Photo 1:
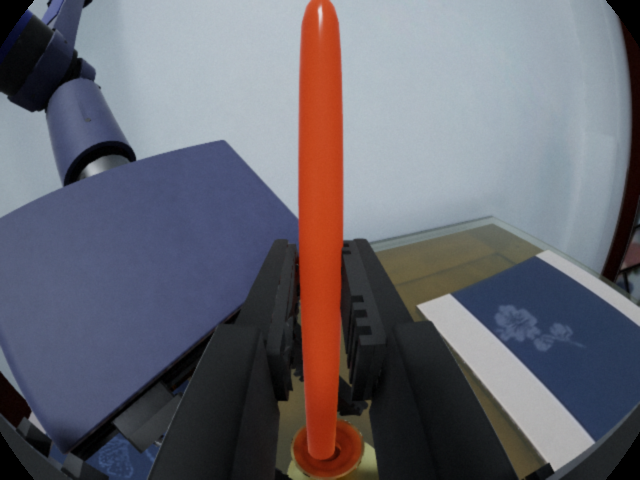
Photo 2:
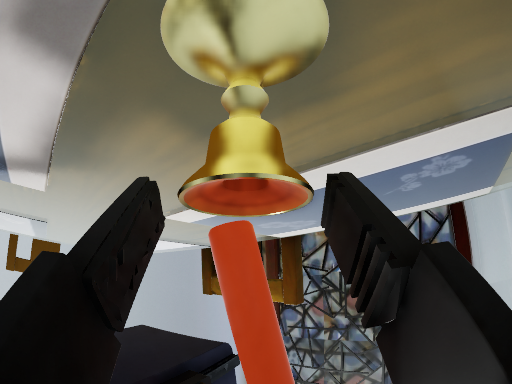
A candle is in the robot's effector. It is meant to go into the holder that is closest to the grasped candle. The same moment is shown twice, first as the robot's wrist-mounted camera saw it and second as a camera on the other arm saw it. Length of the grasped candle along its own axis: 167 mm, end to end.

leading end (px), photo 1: x=321, y=450
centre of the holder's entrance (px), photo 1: x=327, y=447
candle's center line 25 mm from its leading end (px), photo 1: x=321, y=419
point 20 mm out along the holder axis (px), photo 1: x=322, y=432
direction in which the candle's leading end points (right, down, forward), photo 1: [0.00, 0.97, 0.23]
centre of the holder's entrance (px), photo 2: x=245, y=202
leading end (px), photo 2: x=229, y=226
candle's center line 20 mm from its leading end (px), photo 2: x=249, y=304
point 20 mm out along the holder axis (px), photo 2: x=247, y=280
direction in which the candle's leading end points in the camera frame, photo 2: [-0.25, -0.92, 0.31]
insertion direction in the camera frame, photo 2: [-0.03, -0.95, 0.32]
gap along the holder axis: 6.4 mm
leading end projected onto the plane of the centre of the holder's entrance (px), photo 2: x=229, y=202
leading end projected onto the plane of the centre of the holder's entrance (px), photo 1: x=322, y=454

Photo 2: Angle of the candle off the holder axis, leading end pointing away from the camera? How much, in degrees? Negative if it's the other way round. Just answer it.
1

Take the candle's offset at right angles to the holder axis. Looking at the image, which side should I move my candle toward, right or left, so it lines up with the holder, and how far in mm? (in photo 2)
Right, 4.2 mm

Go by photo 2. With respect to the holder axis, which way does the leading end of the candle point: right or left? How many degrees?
13° left

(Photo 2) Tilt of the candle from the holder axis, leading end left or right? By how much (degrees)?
13° left

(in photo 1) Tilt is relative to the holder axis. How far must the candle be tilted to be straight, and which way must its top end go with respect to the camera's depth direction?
9 degrees, top end toward the camera

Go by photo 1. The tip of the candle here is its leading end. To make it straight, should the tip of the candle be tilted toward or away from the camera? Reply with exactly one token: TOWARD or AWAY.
AWAY

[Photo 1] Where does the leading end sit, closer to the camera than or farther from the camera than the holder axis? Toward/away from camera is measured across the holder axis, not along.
closer

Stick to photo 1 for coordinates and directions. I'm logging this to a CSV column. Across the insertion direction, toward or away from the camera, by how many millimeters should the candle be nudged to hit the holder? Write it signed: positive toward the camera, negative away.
-3.1
